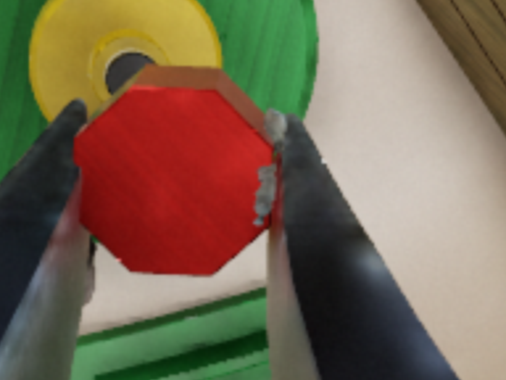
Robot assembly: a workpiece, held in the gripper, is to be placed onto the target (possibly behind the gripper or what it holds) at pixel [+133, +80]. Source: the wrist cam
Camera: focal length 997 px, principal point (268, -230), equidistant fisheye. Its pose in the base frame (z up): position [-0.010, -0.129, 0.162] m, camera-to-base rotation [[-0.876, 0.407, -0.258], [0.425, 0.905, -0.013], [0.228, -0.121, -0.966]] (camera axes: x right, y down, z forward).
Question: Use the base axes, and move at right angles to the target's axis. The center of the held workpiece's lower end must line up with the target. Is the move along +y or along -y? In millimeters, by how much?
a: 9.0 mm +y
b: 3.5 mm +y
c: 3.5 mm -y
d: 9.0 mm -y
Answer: c
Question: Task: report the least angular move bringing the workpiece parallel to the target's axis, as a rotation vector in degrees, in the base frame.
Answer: [-6, -10, 0]
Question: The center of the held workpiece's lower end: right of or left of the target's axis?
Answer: Right
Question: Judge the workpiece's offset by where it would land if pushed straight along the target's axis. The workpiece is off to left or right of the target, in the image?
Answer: Right
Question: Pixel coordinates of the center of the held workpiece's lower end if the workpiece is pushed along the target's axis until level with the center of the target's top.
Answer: (151, 98)
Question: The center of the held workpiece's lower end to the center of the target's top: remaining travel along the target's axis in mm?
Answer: Hard to tell from nearly end-on: probably 25 to 40 mm. A side view would settle it.
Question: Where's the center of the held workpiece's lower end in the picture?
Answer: (181, 150)
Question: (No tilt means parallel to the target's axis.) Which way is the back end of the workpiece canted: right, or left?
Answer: It's canted left.
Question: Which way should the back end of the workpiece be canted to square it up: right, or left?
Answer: It should be canted right.
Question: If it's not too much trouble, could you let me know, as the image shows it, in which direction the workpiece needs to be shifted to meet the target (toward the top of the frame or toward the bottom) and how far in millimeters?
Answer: Toward the top of the frame, 2.7 mm
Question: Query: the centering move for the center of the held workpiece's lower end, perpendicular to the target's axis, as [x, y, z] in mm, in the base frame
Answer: [1.0, -3.5, 0.0]
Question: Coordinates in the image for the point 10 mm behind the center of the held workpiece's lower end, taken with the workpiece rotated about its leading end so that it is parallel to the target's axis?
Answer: (195, 173)
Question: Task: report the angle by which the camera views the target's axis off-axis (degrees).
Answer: 12°
